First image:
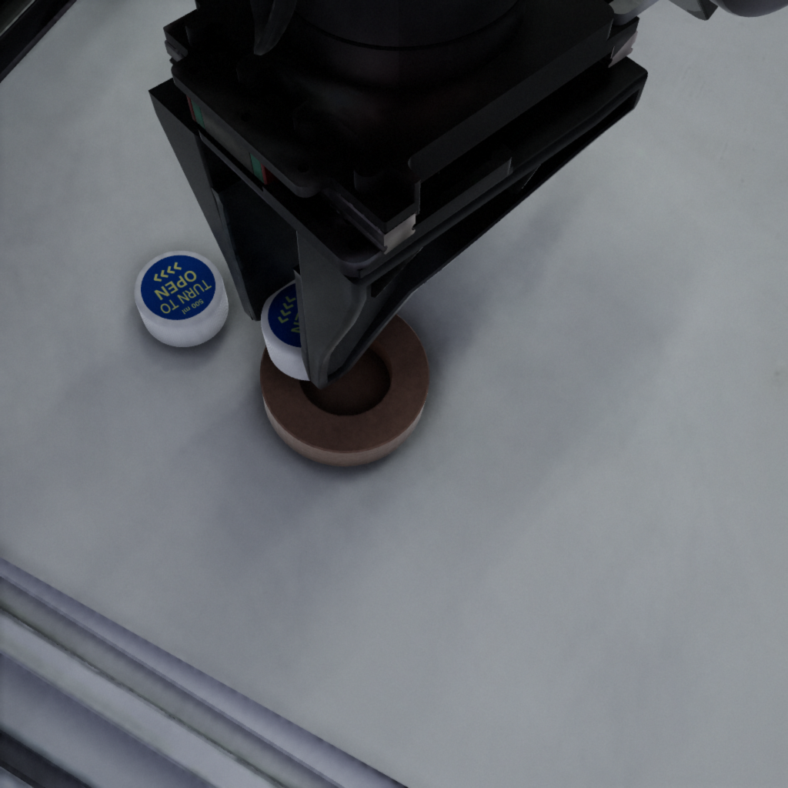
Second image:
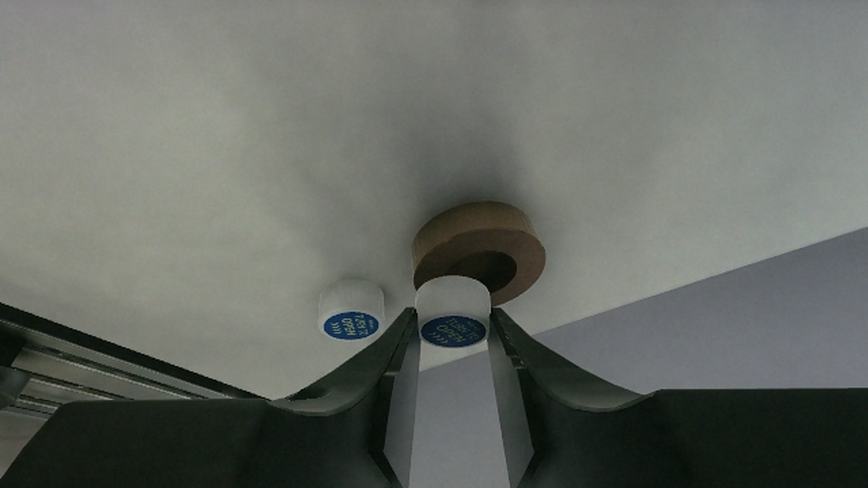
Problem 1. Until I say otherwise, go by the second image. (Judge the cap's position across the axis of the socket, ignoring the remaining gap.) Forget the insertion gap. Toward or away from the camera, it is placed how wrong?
Too far away from the camera
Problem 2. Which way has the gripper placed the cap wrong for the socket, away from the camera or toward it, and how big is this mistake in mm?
Away from the camera, 1.0 mm.
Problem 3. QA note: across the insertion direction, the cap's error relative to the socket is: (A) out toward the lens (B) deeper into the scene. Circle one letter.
B
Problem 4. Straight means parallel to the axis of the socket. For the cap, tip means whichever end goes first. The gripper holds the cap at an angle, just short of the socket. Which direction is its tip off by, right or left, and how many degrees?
Right, 8.5 degrees
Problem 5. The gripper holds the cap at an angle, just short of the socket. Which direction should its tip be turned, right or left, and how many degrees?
Left, 8.5 degrees
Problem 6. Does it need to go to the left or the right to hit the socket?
right
